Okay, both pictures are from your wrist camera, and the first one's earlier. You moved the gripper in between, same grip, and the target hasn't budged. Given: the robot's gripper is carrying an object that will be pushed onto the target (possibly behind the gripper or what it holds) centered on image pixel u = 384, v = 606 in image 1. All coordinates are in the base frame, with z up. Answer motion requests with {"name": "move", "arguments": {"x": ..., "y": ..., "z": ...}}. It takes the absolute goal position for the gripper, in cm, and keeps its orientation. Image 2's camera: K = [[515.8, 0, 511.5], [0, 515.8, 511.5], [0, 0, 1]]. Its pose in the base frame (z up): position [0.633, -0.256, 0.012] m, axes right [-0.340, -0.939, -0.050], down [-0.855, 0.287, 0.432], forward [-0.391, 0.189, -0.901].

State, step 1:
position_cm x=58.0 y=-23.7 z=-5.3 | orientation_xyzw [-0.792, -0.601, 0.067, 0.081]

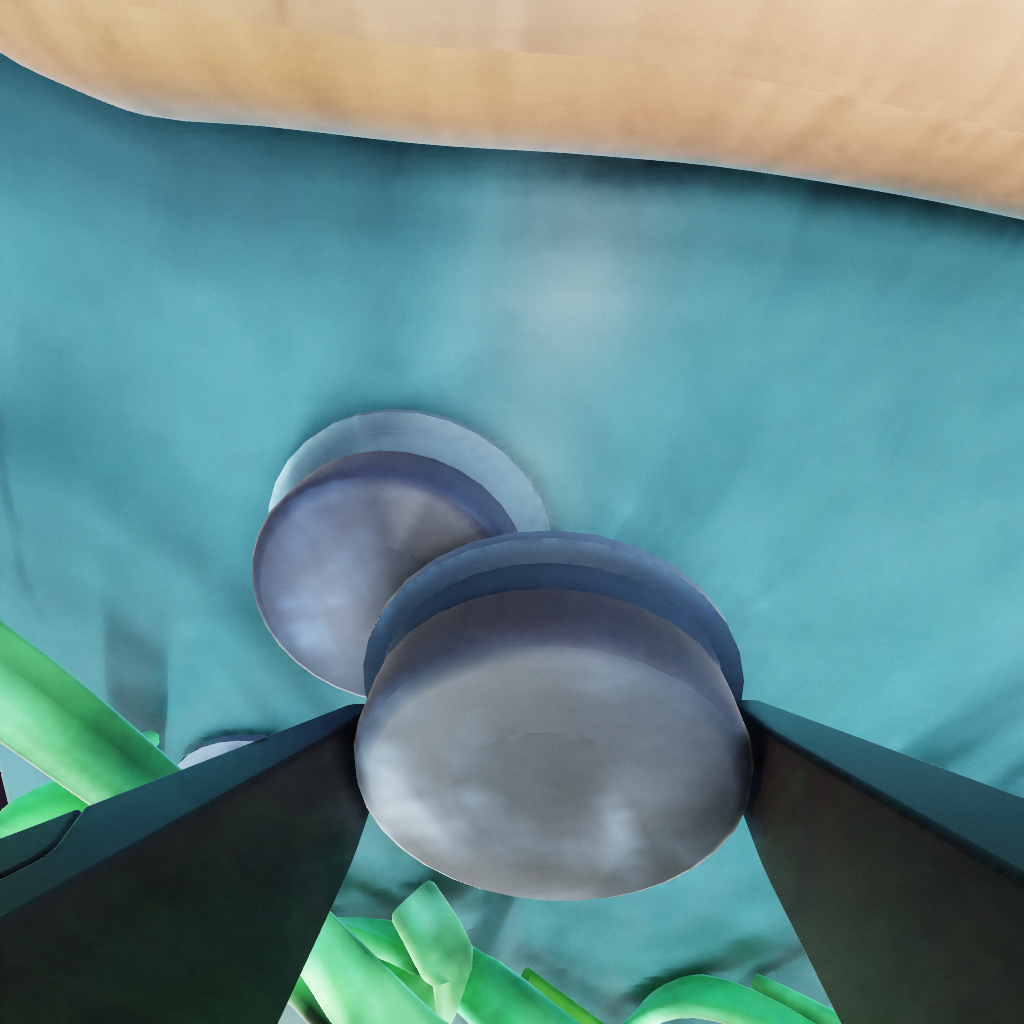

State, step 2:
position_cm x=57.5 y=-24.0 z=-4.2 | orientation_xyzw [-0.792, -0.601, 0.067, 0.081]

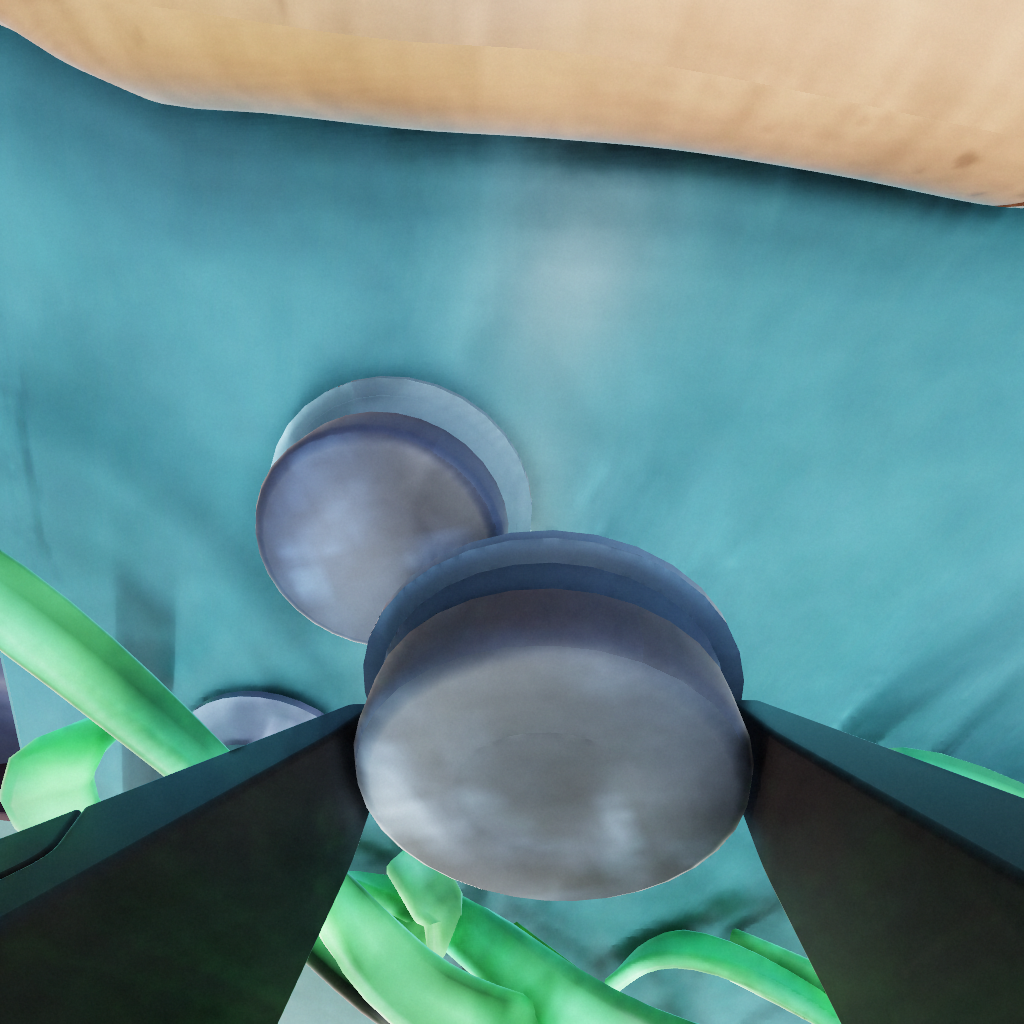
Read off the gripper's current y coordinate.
-24.0
